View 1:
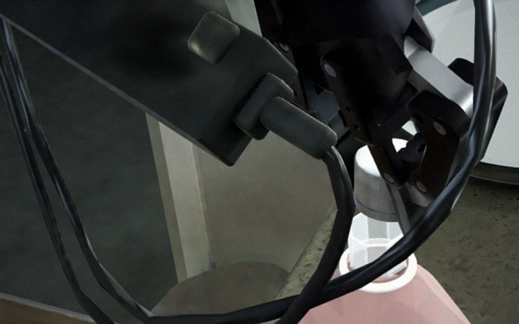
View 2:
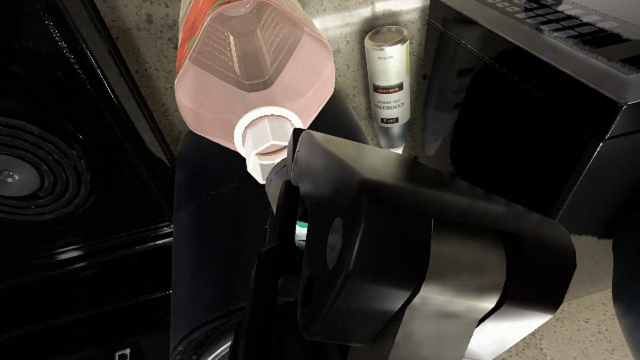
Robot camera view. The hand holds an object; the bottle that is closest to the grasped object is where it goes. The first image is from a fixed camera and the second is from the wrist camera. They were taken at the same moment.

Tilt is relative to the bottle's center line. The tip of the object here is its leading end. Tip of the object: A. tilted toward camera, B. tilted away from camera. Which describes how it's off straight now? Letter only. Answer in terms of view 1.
A

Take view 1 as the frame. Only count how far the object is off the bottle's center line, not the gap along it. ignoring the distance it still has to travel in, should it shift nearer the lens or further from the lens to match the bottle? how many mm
nearer the lens, 6.3 mm

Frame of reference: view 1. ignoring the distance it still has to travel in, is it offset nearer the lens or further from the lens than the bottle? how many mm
further from the lens, 6.3 mm

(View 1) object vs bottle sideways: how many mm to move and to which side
7.0 mm, left

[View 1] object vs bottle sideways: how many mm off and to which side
7.0 mm, right

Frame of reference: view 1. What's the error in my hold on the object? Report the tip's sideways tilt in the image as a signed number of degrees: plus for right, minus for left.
-4.3°
